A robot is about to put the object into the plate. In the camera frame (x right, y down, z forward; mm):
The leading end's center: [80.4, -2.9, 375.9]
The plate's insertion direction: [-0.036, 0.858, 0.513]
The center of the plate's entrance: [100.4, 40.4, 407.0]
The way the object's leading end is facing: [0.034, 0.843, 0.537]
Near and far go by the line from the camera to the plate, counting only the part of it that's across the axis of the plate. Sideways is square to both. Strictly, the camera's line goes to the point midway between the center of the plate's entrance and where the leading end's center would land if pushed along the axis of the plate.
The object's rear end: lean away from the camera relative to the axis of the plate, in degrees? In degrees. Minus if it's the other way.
-2.7

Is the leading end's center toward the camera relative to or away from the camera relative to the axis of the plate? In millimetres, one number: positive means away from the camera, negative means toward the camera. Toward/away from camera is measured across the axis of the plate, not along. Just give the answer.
-10.7

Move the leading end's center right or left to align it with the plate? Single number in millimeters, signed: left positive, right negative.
-19.7

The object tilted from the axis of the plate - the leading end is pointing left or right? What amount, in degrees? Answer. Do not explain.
Right, 3.4°
